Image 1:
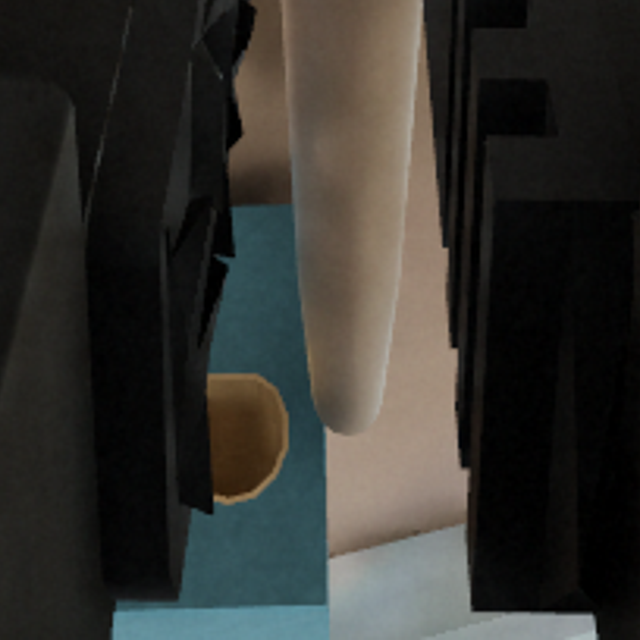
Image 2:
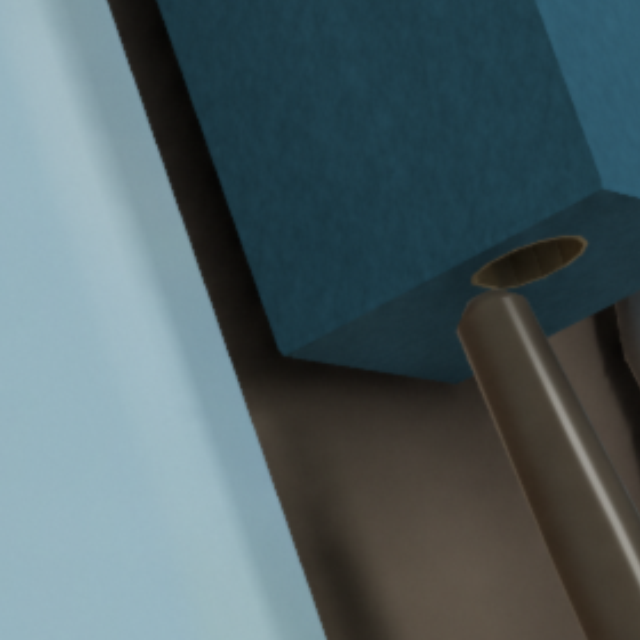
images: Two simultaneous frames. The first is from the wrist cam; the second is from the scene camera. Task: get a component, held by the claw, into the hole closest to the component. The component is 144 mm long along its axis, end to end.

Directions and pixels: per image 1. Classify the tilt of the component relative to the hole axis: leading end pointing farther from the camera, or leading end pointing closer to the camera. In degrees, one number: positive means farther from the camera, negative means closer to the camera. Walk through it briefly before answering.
If it were straight, the component would be seen about 27° from end-on
It's seen about 22° from end-on
Its rear end leans 27 - 22 = 5° closer to the camera, so its leading end points farther from the camera
Final answer: +5
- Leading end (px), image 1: (347, 401)
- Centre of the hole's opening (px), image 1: (229, 432)
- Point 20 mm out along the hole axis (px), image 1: (220, 287)
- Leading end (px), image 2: (483, 298)
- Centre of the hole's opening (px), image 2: (530, 263)
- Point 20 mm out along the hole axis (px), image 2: (615, 497)
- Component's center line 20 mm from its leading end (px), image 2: (589, 528)
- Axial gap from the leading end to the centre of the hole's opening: 4.0 mm
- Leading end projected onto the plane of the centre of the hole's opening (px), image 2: (466, 251)
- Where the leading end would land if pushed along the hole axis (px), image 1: (346, 428)

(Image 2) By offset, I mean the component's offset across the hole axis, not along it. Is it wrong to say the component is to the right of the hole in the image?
Yes

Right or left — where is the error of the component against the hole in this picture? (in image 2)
Left

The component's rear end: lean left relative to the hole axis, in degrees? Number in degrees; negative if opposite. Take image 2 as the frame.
-5

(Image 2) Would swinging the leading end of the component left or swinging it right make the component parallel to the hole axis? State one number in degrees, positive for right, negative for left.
+5
